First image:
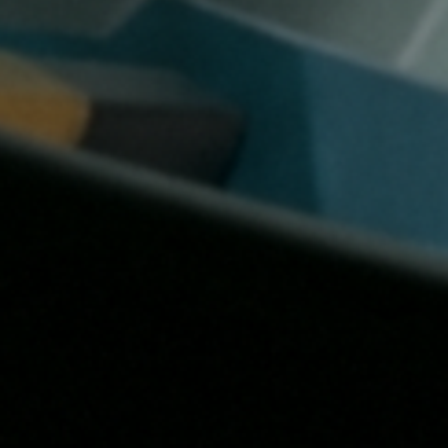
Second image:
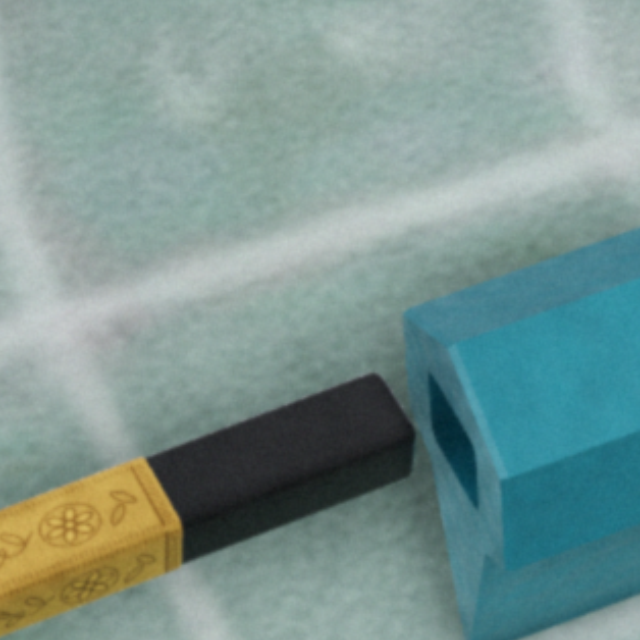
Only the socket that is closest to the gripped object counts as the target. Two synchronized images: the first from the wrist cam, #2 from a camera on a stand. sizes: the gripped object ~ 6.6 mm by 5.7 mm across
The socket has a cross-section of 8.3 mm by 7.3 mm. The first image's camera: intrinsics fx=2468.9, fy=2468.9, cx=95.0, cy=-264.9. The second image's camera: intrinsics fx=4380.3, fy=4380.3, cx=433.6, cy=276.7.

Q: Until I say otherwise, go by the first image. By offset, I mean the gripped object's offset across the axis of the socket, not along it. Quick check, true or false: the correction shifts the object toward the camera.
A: False

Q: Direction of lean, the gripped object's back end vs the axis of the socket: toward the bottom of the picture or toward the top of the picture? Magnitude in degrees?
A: Down, 4.5°

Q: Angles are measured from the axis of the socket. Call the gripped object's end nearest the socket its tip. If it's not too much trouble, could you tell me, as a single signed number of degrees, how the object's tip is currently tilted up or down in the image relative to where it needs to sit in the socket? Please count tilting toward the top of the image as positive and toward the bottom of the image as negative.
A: +4.5°

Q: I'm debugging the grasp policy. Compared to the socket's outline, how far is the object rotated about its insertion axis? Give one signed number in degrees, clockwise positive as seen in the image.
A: 6.4°
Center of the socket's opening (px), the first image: [173, 159]
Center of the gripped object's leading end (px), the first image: [188, 144]
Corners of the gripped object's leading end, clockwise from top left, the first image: [172, 67], [254, 114], [204, 222], [123, 173]
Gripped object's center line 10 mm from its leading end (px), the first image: [100, 140]
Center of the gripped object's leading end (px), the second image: [399, 421]
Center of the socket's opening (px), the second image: [453, 441]
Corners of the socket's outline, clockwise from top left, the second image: [427, 365], [475, 447], [479, 516], [432, 434]
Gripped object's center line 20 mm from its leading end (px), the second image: [134, 522]
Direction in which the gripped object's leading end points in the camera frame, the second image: [0.89, -0.33, 0.32]
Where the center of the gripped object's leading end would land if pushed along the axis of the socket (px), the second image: [443, 405]
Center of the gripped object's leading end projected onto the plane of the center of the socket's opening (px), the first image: [217, 151]

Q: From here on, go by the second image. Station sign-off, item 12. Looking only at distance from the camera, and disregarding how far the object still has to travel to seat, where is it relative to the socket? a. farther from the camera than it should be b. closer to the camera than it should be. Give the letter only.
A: b

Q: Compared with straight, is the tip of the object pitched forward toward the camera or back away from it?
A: The tip is pitched back away from the camera.

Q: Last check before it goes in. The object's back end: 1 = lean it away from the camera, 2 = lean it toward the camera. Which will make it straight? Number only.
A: 1
